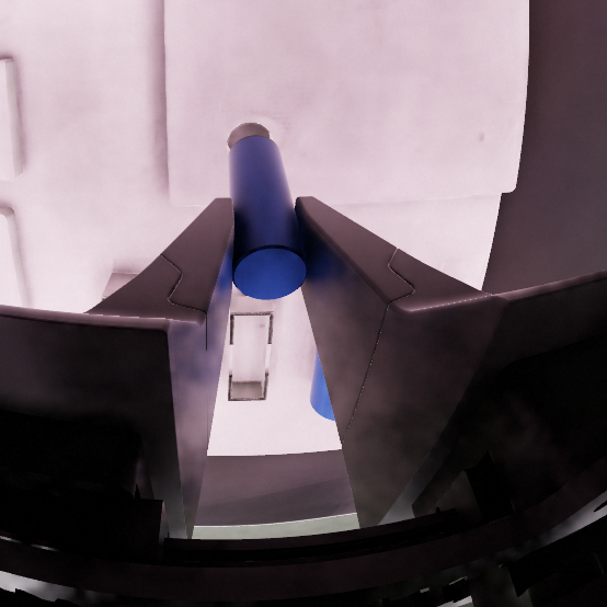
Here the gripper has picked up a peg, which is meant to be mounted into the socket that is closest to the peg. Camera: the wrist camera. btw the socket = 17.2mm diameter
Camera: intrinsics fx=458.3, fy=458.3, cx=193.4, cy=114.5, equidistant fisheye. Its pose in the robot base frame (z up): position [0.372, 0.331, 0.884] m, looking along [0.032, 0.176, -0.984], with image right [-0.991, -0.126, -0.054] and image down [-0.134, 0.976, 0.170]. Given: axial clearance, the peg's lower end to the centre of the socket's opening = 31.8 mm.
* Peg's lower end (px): (254, 158)
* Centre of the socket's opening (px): (250, 145)
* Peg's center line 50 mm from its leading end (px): (270, 275)
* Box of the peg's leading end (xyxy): [227, 134, 281, 181]
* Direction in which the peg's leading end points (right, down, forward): [0.05, -0.40, 0.91]
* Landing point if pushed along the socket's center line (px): (248, 135)
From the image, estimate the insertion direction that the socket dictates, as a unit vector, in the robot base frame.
[0.00, 0.00, -1.00]
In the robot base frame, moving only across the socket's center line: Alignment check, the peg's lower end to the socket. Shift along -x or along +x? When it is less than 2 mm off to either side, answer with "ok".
ok
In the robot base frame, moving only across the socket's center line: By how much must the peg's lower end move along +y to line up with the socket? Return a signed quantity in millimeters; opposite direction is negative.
+3.5
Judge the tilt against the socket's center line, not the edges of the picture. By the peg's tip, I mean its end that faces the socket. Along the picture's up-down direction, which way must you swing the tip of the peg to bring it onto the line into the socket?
Downward
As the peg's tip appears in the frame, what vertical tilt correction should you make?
Tip tilted down
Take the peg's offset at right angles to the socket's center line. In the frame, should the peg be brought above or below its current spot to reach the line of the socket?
Below
